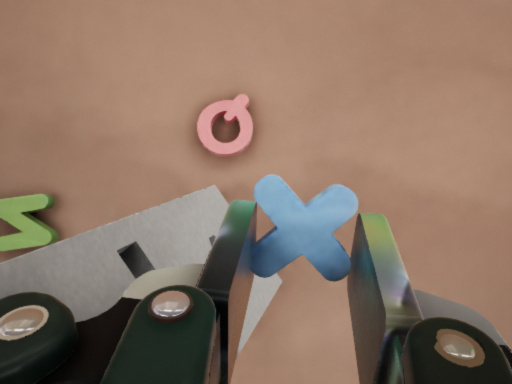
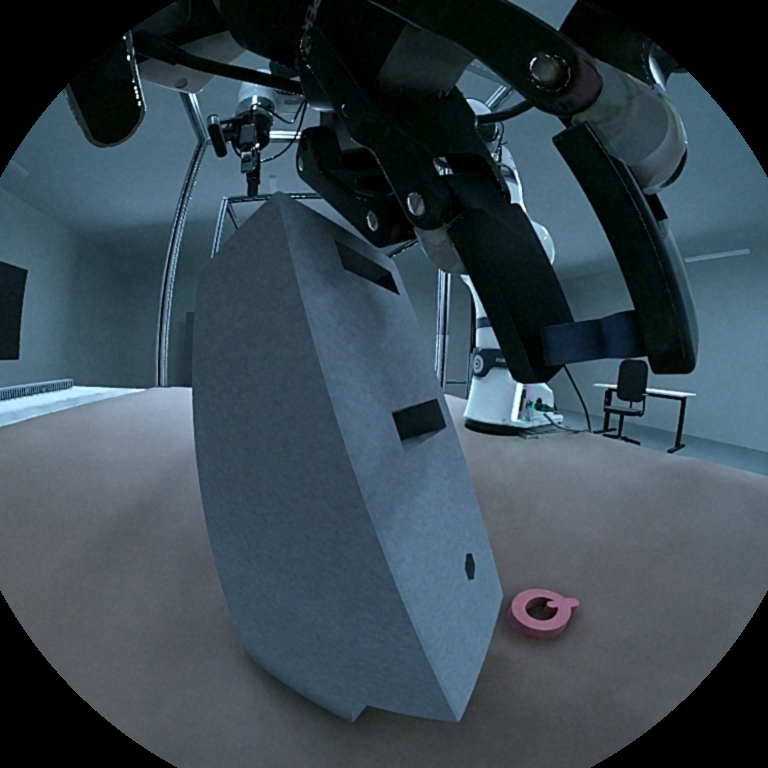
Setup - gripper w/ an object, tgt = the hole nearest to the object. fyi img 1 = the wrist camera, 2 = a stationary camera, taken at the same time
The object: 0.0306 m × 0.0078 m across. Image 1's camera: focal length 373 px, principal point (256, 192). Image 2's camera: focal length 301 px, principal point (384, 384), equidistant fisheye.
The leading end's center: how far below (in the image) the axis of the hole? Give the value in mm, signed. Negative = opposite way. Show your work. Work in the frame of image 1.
Leading end at (253, 267), hole at (156, 289)
Gap along the axis ≈ 34.2 mm
Pushed straight in, it lands at (161, 325)
Its miss has a component of 32.6 px down in the image
Scale that way ≈ 3.46 px/mm
Offset = 32.6 / 3.46 = 9.4 mm
Final answer: 9.4
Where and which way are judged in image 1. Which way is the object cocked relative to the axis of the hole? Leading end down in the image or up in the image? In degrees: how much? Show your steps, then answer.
Leading end at (253, 267)
30 mm back along its center line: (345, 188)
If it were straight, that would be at (355, 202)
The difference has a component of 16.0 px up in the image
At about 4.35 px/mm, that's 16.0 / 4.35 = 3.7 mm
Its back end leans asin(3.7 / 30) = 7° that way, so its leading end points down in the image
Final answer: Down, 7 degrees
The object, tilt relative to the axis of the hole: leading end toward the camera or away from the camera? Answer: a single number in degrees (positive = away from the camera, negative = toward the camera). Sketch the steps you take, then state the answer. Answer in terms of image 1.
If it were straight, the object would be seen about 63° from end-on
It's seen about 75° from end-on
Its back end leans 75 - 63 = 12° away from the camera, so its leading end points toward the camera
Final answer: -12
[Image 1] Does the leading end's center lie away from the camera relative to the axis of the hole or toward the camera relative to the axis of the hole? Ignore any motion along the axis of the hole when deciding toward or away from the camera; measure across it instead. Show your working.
Image 1: leading end at (253, 267), hole at (156, 289)
Image 2: leading end at (542, 347), hole at (424, 420)
Let g be the gap along the axis, d the offset away from image 1's camera, and s the offset downward in image 1
s ≈ 9.4 mm
In image 1 it looks 22.0 mm out along the axis: 0.77 g + 0.64 d - 0.03 s = 22.0
In image 2 it looks -6.3 mm across the axis (down is positive): 1.0 d - 0.03 s = -6.3
Solving: g = 33.9 mm, d = -6.0 mm
Final answer: Toward
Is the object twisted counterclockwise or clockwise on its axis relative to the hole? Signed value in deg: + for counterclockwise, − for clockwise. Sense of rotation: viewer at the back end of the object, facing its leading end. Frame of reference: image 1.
4
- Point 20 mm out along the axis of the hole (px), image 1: (204, 257)
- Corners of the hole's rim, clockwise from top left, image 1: (116, 250), (136, 241), (194, 326), (179, 343)
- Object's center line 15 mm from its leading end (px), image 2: (607, 337)
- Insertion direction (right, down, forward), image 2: [-0.83, 0.33, 0.46]
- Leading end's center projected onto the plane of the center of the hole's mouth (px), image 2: (402, 399)
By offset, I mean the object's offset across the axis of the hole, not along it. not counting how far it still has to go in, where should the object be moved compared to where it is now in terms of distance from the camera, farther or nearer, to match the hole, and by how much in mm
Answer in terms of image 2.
farther, 8.9 mm
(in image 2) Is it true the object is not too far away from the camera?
Yes
